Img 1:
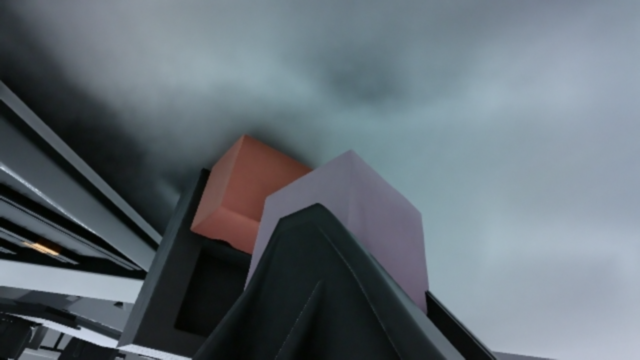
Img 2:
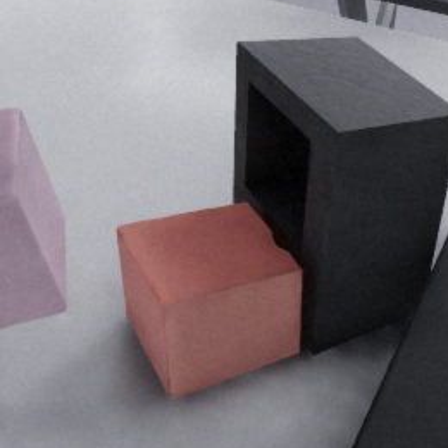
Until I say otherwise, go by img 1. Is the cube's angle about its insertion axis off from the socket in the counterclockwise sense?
No.
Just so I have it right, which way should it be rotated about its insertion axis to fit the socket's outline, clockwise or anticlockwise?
Anticlockwise
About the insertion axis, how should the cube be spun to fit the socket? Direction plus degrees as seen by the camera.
CCW 3°
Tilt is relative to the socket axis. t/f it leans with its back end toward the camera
false
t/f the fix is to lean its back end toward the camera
true
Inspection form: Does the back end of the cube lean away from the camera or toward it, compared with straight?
The back end leans 16° away from the camera.
